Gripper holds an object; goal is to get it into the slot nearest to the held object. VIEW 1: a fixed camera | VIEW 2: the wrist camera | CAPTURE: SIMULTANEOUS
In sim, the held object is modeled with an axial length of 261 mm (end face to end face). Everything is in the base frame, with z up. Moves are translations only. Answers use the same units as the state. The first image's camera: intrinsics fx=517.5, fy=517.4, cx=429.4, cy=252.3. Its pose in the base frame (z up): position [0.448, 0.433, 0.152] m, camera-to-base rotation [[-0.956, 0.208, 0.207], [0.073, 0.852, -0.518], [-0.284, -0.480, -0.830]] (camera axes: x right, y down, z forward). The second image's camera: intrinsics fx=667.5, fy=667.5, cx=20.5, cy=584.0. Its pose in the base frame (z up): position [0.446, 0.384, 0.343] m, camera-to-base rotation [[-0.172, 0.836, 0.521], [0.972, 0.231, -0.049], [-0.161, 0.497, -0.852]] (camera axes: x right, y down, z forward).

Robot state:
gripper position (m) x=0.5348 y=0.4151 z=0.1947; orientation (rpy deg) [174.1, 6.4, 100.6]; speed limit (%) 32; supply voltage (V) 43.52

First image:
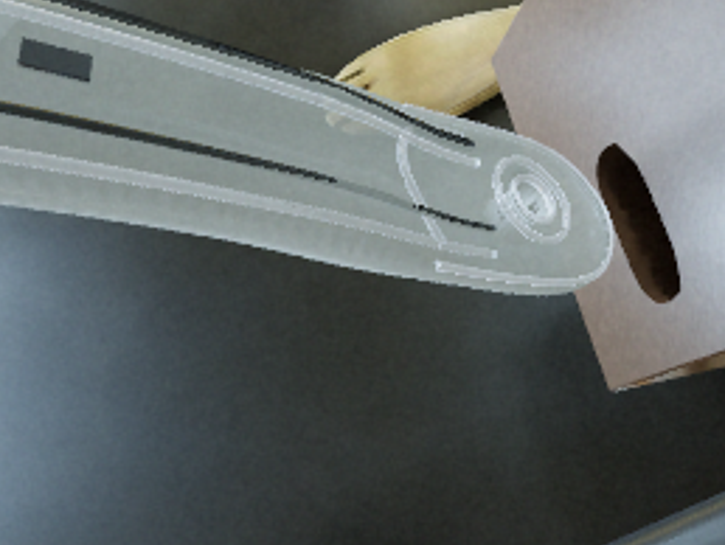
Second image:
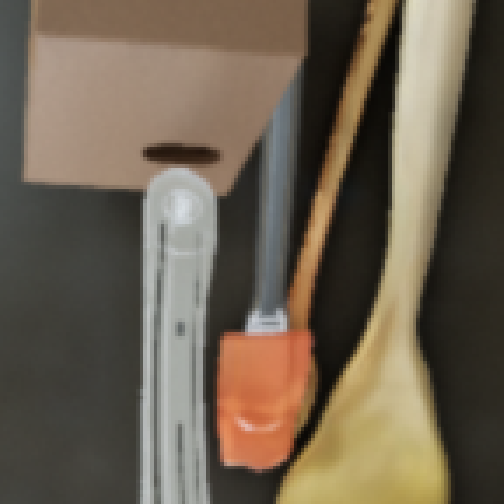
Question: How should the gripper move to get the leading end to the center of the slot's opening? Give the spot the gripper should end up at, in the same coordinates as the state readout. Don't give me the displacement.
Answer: x=0.5296 y=0.4144 z=0.1922
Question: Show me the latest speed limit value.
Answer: 32%
